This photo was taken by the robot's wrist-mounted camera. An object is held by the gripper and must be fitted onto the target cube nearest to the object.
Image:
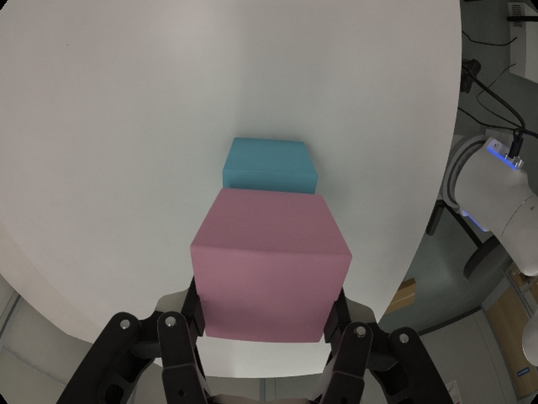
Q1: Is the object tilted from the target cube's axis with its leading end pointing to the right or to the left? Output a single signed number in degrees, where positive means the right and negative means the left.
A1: 1

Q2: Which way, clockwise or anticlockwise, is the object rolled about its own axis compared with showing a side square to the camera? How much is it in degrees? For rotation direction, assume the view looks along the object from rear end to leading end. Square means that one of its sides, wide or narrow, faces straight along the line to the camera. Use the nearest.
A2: Clockwise, 3°

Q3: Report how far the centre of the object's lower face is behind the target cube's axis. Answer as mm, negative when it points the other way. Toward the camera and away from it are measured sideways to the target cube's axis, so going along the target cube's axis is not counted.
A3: 6.4

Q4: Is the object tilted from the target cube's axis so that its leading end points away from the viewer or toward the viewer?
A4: Away

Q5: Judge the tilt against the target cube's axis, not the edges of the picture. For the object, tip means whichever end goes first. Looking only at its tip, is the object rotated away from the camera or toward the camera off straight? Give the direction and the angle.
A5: Away from the camera, 12°
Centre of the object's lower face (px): x=268, y=234
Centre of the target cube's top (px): x=267, y=211
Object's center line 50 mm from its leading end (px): x=267, y=291
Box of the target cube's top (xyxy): [221, 169, 319, 243]
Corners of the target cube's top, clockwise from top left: x=221, y=169, x=319, y=175, x=303, y=243, x=225, y=240
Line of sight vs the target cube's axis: 38°
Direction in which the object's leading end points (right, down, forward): [0.01, -0.41, 0.91]
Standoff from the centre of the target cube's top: 15.6 mm
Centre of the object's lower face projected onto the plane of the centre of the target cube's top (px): x=268, y=218
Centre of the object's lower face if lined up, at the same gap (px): x=267, y=227
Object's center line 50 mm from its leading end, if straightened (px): x=269, y=303
